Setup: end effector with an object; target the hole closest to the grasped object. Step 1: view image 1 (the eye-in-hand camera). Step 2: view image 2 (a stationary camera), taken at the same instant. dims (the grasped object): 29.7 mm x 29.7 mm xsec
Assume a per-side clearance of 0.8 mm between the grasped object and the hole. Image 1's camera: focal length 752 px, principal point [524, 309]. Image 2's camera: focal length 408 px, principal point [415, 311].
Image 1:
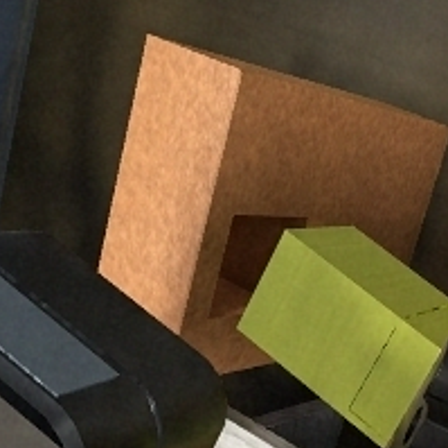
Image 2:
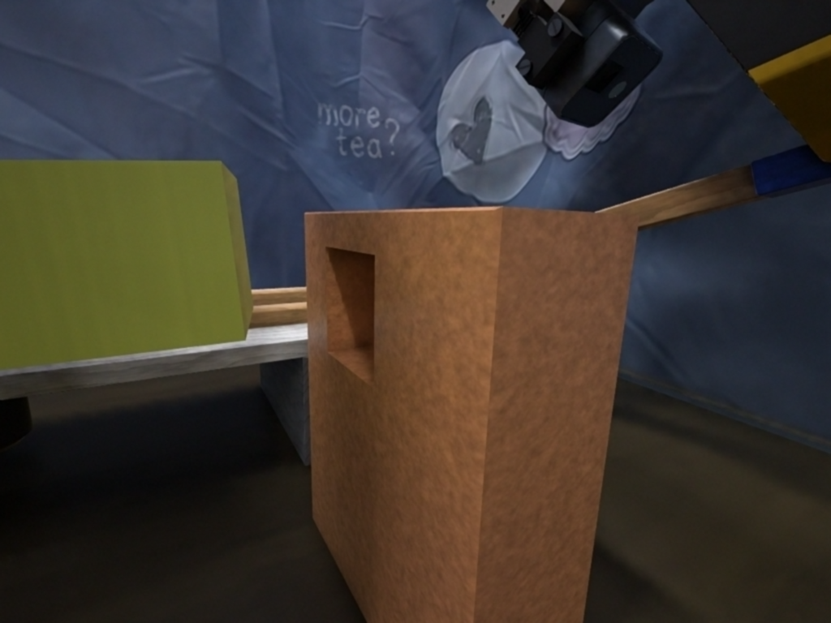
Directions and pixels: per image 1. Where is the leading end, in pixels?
[297, 274]
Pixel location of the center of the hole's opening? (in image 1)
[260, 265]
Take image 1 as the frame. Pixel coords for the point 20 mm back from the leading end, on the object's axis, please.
[353, 318]
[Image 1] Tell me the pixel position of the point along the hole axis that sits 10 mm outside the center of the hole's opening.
[285, 278]
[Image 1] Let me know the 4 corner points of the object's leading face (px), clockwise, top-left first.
[285, 229], [353, 225], [307, 312], [236, 327]
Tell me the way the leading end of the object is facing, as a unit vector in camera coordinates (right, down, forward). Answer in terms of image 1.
[-0.79, -0.58, 0.21]
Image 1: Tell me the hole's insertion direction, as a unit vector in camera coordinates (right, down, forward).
[-0.86, -0.39, 0.33]
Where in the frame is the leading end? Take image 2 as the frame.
[240, 249]
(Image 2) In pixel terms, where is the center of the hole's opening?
[347, 311]
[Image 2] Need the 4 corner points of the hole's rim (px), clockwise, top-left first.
[325, 246], [374, 254], [373, 388], [327, 352]
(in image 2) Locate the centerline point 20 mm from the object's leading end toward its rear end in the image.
[124, 256]
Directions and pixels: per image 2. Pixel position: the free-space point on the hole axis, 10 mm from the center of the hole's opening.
[309, 314]
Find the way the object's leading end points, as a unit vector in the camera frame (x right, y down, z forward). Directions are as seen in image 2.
[0.95, -0.11, 0.30]
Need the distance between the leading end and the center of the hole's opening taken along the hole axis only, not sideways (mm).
26.3 mm
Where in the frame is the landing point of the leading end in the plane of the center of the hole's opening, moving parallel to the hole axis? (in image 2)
[361, 248]
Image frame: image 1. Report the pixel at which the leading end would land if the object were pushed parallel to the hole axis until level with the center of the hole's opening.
[225, 239]
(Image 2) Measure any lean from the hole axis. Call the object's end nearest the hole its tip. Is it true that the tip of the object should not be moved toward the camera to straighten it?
Yes
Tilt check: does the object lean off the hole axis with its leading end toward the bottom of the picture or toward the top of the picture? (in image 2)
up
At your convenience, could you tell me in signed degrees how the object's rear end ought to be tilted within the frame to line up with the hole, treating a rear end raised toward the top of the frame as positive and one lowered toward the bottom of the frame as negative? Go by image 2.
+1.9°
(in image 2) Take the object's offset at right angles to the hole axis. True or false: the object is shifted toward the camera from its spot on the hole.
True
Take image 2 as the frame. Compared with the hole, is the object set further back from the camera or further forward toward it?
Further forward
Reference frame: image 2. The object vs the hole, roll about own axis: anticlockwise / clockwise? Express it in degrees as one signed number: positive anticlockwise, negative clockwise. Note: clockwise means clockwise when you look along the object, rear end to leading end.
+0.6
